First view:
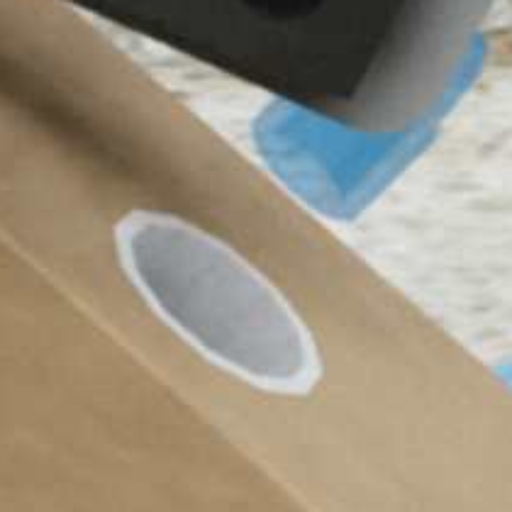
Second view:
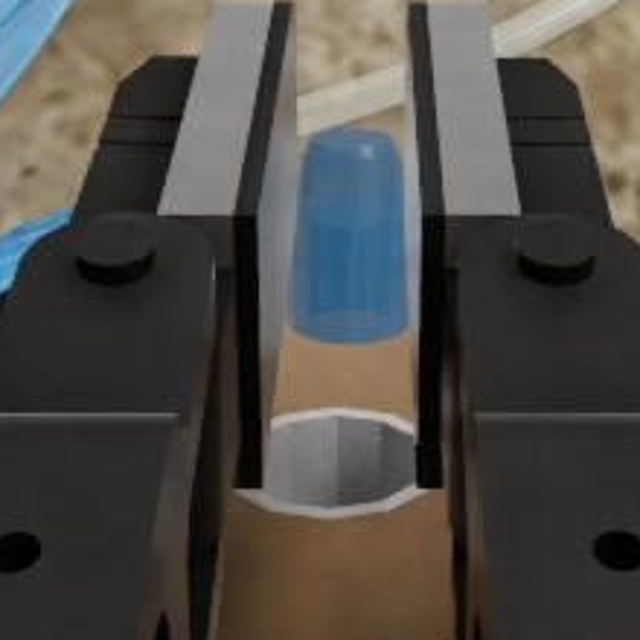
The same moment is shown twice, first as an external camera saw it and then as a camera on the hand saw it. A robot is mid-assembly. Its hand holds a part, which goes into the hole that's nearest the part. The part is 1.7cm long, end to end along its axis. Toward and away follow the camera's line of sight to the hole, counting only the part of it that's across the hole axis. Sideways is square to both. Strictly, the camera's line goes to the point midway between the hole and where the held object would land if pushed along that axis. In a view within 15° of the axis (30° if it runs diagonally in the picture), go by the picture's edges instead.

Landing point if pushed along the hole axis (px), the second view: (350, 470)
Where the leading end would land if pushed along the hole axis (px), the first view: (196, 295)
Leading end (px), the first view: (302, 170)
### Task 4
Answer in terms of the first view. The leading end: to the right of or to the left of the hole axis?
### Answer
Left
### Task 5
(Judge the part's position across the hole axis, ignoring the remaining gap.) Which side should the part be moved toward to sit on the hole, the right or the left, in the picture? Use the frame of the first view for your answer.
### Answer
right
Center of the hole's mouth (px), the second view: (333, 459)
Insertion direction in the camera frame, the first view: [-0.56, 0.72, 0.41]
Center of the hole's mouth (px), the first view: (218, 300)
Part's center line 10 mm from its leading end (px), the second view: (350, 214)
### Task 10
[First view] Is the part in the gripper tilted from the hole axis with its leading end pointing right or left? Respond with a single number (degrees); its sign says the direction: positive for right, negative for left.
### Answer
-4
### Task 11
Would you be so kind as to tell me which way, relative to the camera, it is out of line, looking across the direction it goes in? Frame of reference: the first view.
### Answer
Toward the camera
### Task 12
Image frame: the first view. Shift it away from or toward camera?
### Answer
Away
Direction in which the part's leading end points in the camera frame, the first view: [-0.61, 0.67, 0.41]
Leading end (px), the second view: (349, 324)
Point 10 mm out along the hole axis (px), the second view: (332, 356)
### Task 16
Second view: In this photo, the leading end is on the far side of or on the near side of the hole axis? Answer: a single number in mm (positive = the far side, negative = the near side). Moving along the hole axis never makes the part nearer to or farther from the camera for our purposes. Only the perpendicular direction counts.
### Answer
-2
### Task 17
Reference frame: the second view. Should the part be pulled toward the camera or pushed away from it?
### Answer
pushed
